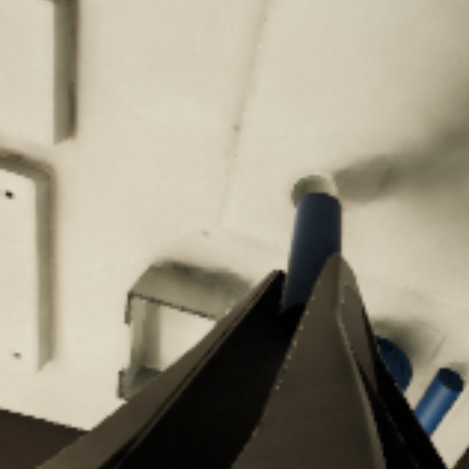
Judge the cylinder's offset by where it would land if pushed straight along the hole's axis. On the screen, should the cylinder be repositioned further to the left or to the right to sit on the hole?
It should be repositioned further to the left.
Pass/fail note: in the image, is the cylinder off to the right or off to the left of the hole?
Off to the right
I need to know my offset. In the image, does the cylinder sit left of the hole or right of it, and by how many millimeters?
Right of it, 3 mm
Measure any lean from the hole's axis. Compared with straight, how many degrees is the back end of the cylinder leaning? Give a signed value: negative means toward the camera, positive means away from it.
+9°
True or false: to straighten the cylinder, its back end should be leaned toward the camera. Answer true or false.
true
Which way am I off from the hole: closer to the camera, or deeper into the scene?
Closer to the camera.
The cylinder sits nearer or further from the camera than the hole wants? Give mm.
Nearer, 2 mm.
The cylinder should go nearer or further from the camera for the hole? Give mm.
Further, 2 mm.
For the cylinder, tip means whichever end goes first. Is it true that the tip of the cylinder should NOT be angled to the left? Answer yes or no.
yes
